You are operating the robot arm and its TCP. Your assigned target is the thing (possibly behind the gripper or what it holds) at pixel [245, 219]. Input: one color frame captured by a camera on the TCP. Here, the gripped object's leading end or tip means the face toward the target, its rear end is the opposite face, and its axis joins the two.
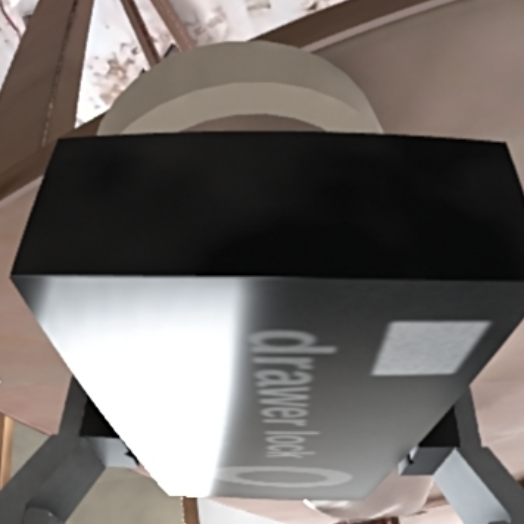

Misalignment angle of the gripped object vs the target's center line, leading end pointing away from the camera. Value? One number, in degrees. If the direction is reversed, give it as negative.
-5

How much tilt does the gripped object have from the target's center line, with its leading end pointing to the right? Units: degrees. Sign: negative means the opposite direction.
+9

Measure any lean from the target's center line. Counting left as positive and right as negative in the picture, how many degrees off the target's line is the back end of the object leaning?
9°

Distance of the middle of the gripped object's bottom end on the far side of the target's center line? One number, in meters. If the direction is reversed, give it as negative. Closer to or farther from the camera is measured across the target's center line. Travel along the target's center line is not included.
-0.0009

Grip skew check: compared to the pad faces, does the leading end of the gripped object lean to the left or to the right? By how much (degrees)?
0°

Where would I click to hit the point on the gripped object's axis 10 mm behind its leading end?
[261, 415]

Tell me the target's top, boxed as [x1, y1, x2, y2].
[84, 82, 398, 309]

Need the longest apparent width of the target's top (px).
315

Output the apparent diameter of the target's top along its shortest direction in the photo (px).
225

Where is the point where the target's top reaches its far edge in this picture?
[257, 308]

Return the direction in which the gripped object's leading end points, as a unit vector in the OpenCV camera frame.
[0.01, -0.86, 0.52]

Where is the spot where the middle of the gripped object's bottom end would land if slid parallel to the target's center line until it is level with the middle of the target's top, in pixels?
[240, 218]

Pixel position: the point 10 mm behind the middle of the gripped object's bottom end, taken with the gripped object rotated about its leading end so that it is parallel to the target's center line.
[268, 413]
